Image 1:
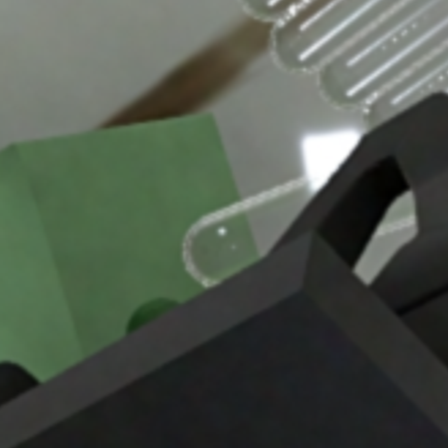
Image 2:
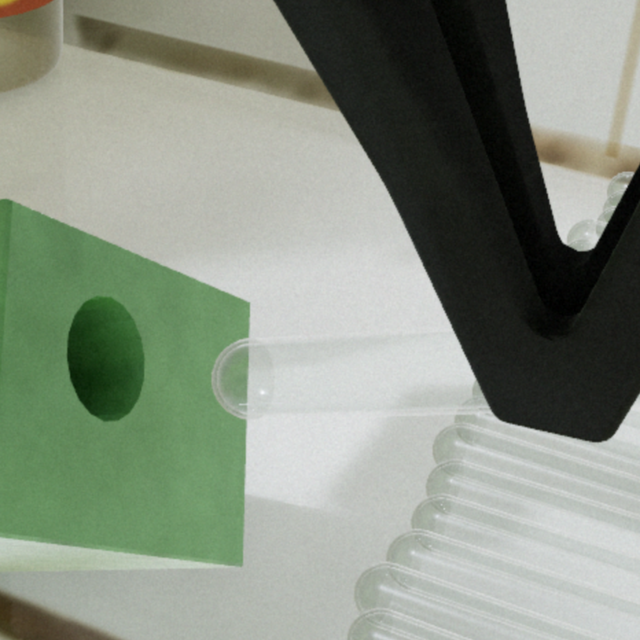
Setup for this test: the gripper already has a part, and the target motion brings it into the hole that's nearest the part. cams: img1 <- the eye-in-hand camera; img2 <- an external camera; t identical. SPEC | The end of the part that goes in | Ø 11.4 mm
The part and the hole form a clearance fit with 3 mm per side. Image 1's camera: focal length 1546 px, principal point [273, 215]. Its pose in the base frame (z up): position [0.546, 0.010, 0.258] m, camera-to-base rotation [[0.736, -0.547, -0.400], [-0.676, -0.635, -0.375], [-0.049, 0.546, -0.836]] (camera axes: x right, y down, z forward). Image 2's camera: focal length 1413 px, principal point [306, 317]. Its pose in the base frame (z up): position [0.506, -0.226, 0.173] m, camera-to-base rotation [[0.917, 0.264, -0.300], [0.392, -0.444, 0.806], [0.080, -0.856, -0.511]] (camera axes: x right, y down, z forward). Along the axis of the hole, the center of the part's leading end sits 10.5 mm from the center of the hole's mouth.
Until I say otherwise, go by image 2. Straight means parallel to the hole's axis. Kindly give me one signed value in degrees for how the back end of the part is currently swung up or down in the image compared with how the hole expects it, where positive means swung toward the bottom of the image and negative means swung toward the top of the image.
+2.4°
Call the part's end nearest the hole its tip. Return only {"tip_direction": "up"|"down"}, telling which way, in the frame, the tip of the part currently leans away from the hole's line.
{"tip_direction": "up"}
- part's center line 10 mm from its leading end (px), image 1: [240, 243]
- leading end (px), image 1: [196, 260]
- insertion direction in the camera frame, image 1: [-0.65, 0.28, 0.70]
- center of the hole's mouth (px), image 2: [107, 358]
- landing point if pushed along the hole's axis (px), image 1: [155, 277]
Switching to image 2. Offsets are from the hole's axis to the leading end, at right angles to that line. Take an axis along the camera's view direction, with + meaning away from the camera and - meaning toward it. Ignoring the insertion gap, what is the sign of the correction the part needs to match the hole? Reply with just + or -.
-
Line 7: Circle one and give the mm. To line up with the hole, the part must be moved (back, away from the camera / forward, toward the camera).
Forward, toward the camera, 11.1 mm
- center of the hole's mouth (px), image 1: [169, 351]
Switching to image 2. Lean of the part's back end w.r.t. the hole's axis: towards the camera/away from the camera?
towards
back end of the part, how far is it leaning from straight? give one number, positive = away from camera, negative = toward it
-1.8°
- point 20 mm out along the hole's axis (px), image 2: [231, 345]
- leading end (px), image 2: [218, 380]
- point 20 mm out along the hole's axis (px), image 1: [251, 321]
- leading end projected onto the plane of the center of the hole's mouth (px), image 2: [157, 386]
